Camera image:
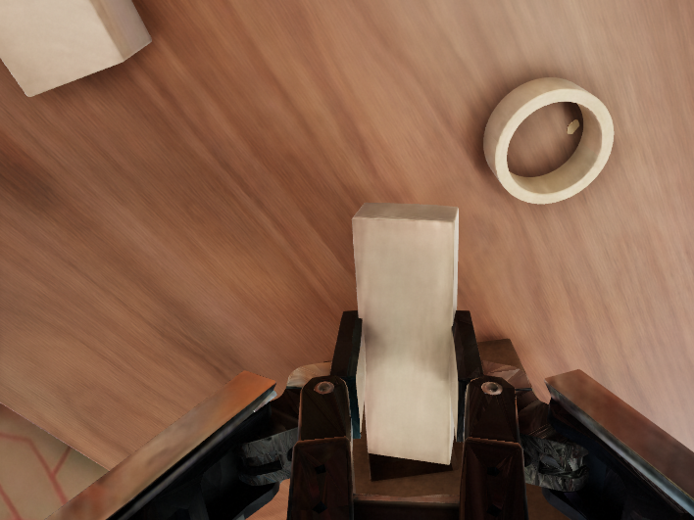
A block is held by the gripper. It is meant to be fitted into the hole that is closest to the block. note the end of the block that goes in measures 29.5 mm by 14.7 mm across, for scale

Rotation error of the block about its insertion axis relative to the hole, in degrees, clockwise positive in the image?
+18.3

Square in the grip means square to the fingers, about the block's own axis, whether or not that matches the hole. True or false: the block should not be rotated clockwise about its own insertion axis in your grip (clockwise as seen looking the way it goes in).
True

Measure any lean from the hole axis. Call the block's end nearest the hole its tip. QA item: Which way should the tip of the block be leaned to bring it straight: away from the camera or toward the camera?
The tip should be leaned 8.8° away from the camera.
